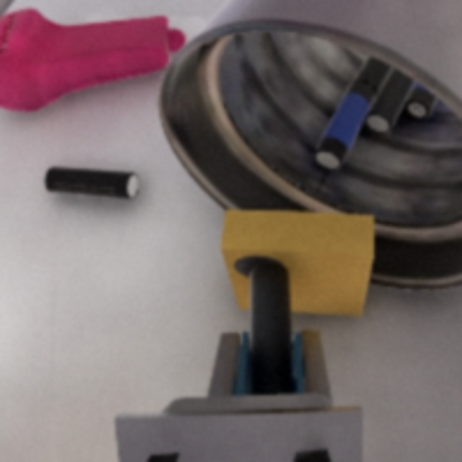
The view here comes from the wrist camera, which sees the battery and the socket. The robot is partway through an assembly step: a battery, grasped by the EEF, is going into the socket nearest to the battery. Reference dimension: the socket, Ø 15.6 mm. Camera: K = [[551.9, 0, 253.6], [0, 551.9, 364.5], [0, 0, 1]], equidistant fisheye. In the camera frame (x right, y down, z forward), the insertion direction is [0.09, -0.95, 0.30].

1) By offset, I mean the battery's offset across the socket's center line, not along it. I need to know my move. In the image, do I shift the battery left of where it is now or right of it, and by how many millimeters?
Left of it, 3.5 mm

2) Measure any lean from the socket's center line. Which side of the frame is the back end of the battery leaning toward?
Right

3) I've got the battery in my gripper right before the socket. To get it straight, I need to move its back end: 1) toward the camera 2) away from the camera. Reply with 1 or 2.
2

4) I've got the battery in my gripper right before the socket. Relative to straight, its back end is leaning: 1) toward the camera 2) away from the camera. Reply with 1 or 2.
1

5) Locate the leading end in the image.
[269, 270]

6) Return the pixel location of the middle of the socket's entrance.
[260, 268]

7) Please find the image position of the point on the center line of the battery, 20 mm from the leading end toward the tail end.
[271, 319]

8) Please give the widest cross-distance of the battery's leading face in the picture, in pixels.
38

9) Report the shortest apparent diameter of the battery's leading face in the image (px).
21

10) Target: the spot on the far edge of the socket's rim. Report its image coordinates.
[259, 277]

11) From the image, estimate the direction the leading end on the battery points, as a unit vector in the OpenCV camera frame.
[-0.01, -0.91, 0.42]

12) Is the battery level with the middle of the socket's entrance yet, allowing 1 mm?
Yes

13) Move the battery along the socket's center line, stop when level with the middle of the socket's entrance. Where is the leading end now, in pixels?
[269, 269]
